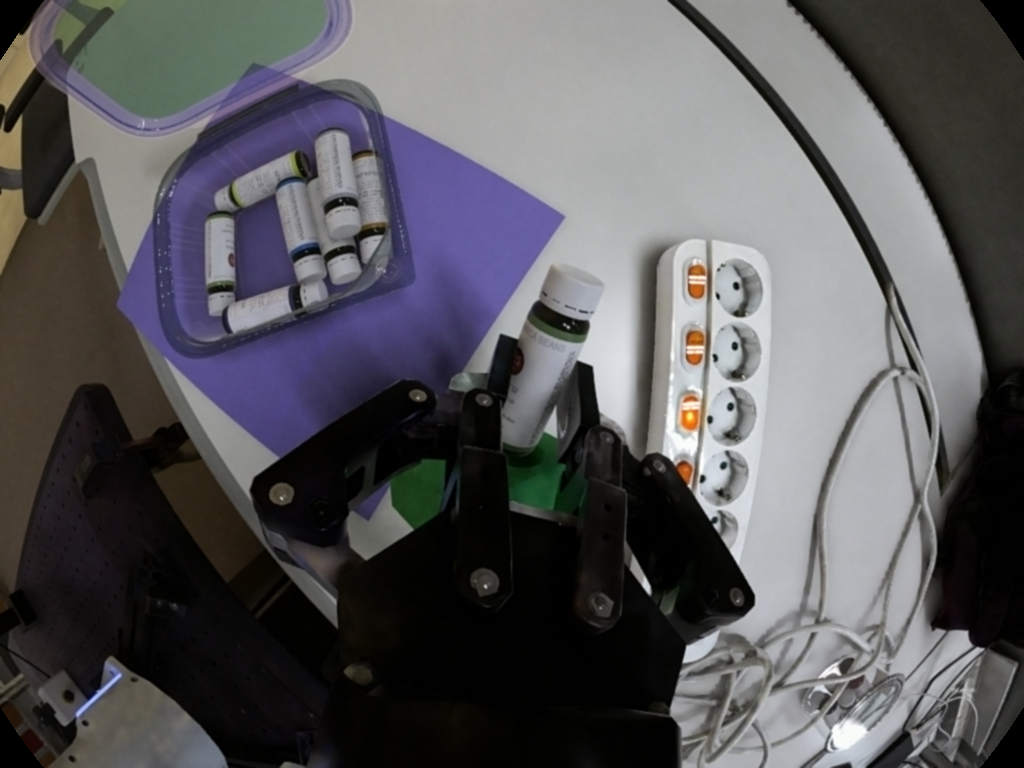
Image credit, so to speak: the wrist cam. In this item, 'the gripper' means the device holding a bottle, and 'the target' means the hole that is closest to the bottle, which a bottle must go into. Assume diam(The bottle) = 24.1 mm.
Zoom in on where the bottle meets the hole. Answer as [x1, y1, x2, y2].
[350, 300, 640, 590]
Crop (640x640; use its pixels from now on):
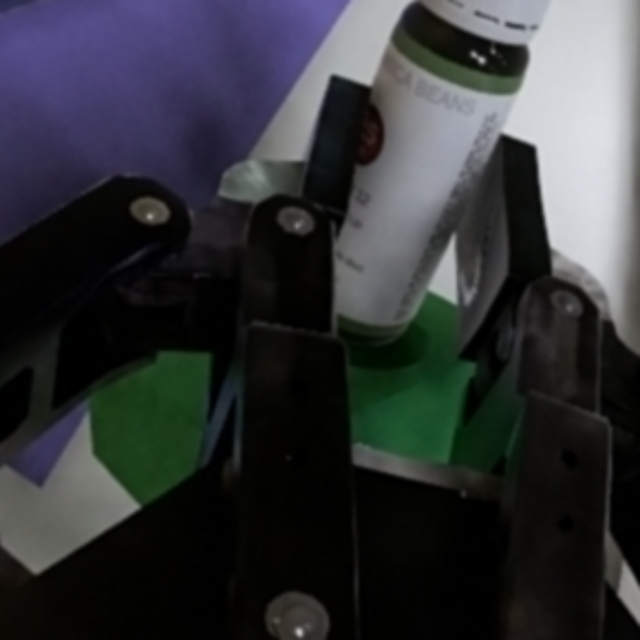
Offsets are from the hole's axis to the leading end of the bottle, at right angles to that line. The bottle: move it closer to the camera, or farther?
Farther
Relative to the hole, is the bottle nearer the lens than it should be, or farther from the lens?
Nearer
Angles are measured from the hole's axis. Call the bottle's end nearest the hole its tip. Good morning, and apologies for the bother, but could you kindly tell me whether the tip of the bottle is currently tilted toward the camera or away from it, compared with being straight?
Away
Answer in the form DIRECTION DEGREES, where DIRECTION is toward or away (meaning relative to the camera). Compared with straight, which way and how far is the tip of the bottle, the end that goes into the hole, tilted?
away 9
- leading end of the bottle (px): [350, 310]
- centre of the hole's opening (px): [372, 338]
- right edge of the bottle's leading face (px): [403, 326]
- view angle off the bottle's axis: 54°
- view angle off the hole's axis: 60°
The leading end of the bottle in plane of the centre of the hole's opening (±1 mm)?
no
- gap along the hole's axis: 11.6 mm
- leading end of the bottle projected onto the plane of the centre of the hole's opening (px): [346, 359]
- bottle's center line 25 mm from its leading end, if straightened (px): [359, 193]
